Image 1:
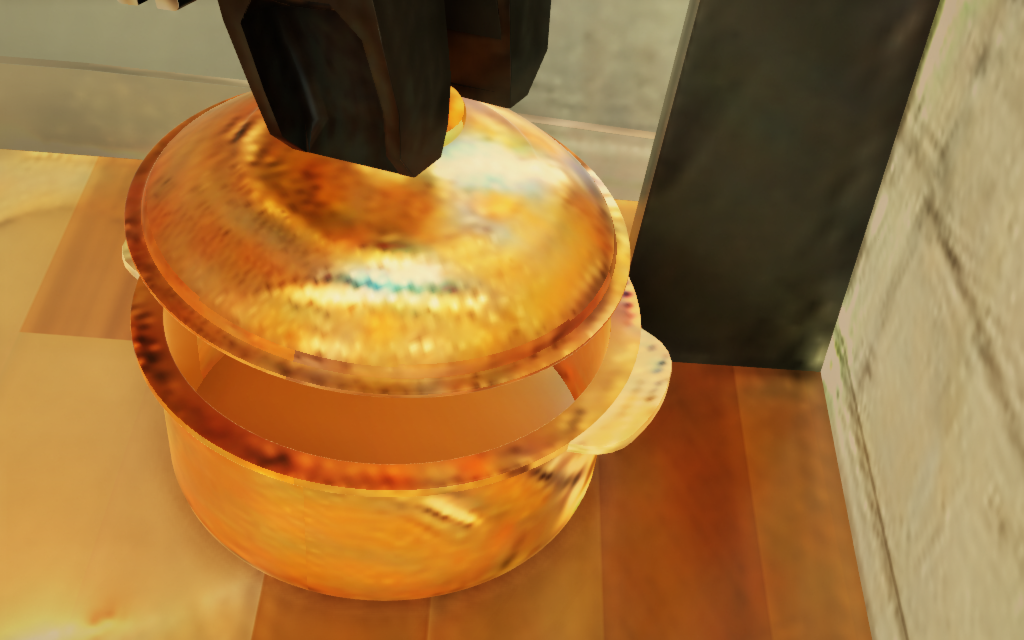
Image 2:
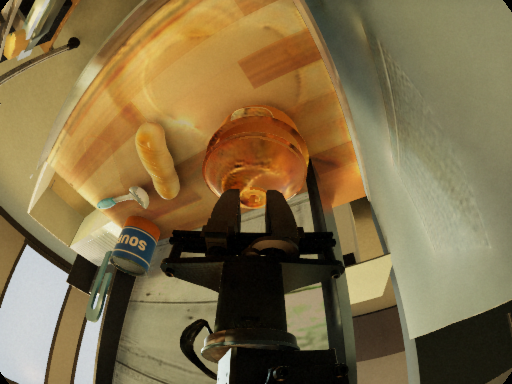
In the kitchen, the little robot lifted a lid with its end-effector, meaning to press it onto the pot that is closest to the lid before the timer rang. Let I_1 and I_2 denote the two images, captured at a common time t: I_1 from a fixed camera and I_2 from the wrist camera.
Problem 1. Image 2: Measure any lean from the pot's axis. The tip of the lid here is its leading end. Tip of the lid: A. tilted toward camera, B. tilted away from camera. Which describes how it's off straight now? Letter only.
A

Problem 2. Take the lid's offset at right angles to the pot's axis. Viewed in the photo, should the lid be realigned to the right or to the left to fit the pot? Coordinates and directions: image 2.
Right

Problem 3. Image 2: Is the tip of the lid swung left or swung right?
It's swung left.

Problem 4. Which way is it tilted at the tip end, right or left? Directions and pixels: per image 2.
left

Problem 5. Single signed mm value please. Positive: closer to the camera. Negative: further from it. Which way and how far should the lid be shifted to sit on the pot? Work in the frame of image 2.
-0.7

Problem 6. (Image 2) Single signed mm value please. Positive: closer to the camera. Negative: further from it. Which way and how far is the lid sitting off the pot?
0.7
